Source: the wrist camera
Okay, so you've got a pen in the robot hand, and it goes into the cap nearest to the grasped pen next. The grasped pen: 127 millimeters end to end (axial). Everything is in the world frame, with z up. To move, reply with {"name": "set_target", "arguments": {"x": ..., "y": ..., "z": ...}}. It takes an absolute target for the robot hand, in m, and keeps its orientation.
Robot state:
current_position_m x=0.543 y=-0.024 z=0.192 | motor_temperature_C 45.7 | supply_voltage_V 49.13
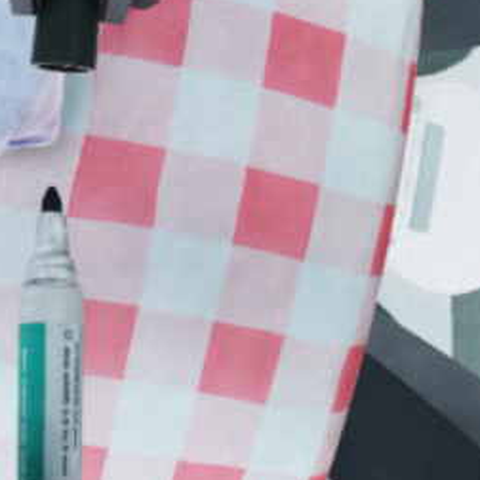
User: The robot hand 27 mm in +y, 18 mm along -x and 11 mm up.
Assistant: {"name": "set_target", "arguments": {"x": 0.525, "y": 0.003, "z": 0.203}}
